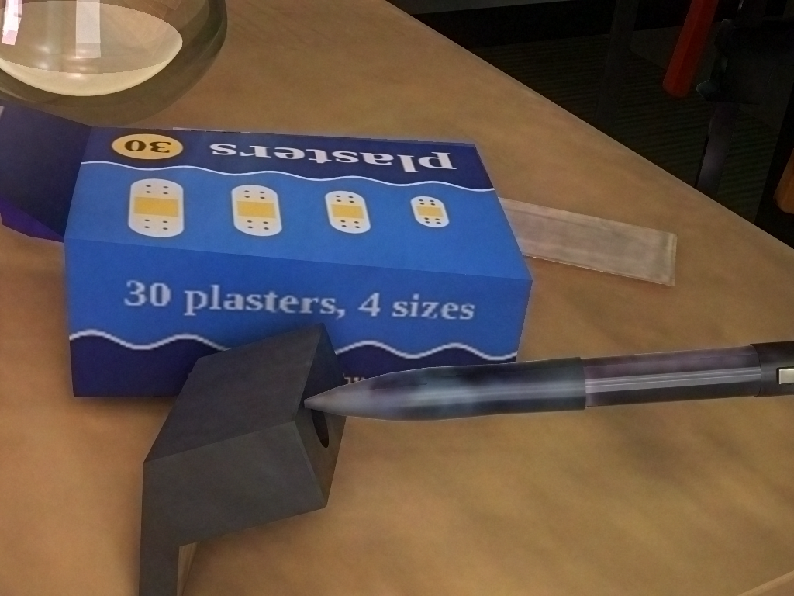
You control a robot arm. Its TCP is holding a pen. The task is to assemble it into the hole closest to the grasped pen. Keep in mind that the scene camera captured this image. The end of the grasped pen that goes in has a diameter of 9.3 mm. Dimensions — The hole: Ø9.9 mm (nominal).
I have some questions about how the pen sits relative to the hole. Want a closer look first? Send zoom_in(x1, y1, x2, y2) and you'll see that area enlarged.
zoom_in(190, 260, 440, 510)
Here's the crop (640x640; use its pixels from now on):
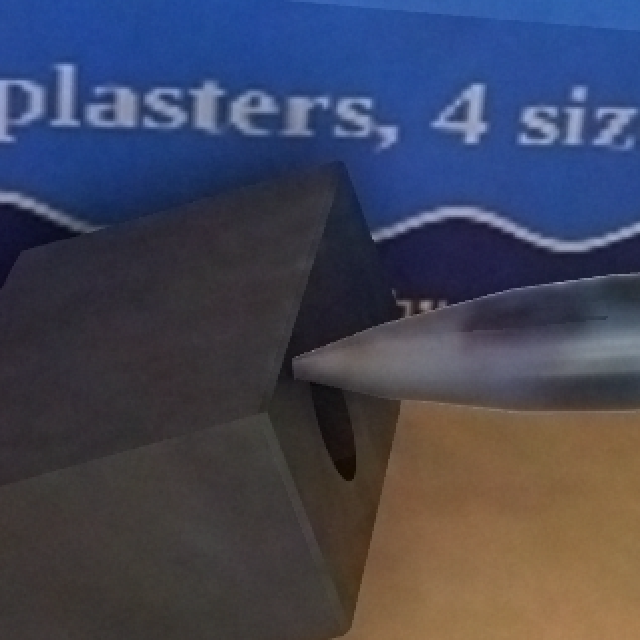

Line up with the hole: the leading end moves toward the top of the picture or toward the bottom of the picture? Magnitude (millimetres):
4.2 mm down

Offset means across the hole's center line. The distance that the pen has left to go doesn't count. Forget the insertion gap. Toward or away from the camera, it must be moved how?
Away from the camera

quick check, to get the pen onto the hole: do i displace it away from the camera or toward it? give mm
away from the camera, 9.7 mm

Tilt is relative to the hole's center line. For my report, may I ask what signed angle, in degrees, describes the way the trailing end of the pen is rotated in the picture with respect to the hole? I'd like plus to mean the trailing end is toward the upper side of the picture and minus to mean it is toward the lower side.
-11°

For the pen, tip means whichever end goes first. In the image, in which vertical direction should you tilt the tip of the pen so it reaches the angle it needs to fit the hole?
Down

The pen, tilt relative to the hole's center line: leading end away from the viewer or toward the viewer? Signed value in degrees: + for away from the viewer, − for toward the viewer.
-11

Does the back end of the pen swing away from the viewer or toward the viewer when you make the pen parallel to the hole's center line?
toward
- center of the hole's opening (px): (333, 416)
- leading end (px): (293, 367)
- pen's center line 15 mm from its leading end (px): (504, 352)
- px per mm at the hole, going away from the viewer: 3.2
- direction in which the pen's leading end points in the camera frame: [-1.00, 0.07, -0.01]

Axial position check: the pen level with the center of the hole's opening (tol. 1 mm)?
yes
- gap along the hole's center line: 0.5 mm
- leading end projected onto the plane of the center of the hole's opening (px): (286, 369)
